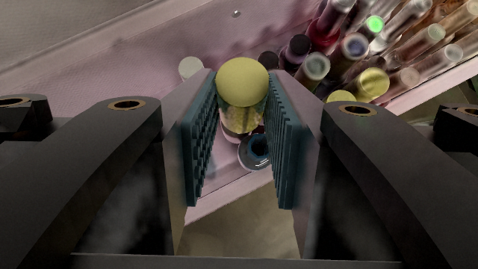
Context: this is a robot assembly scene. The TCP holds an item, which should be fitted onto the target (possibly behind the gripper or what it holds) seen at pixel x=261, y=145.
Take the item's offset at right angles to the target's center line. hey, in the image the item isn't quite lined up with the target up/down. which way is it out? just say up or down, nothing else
up
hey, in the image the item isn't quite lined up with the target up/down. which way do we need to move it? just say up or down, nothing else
down
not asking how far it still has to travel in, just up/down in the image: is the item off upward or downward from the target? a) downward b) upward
b
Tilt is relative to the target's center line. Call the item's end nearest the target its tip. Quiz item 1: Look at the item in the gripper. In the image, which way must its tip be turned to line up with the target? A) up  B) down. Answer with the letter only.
A
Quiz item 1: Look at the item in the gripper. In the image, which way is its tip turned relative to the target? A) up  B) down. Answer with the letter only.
B
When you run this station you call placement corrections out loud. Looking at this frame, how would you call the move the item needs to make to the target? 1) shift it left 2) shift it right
2
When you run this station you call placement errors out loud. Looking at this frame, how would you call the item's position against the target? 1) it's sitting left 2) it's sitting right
1
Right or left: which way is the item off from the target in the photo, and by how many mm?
Left, 13 mm
